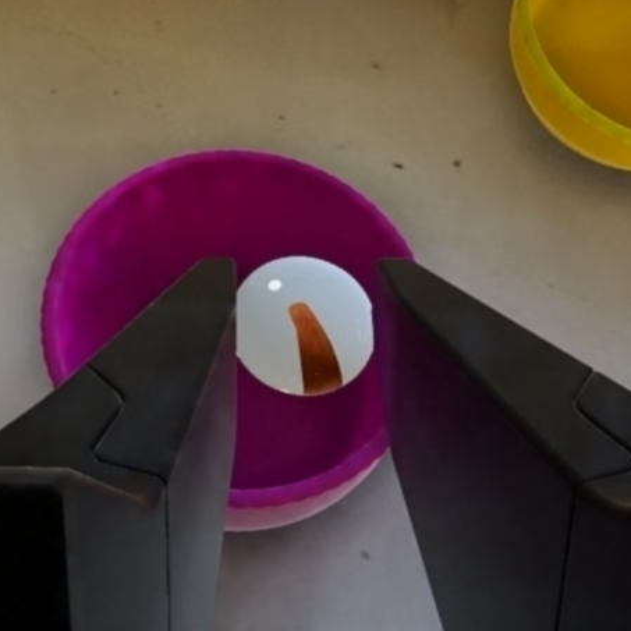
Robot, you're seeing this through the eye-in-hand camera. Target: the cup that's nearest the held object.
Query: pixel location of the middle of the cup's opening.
(236, 301)
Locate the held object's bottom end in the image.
(300, 334)
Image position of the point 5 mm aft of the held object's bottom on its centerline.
(303, 315)
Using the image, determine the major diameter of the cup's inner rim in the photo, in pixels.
365 px
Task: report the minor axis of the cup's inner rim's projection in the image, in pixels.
328 px
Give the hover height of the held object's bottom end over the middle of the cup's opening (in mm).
17.2 mm
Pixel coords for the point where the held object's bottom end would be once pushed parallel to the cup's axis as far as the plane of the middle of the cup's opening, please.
(289, 391)
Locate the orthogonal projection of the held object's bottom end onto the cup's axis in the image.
(241, 238)
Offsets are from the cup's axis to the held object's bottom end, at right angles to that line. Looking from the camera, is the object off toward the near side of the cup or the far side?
Near side
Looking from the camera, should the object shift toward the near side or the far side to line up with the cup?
Far side
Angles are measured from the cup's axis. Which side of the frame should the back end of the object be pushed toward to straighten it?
Right
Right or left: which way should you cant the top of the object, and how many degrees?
Right, 2 degrees
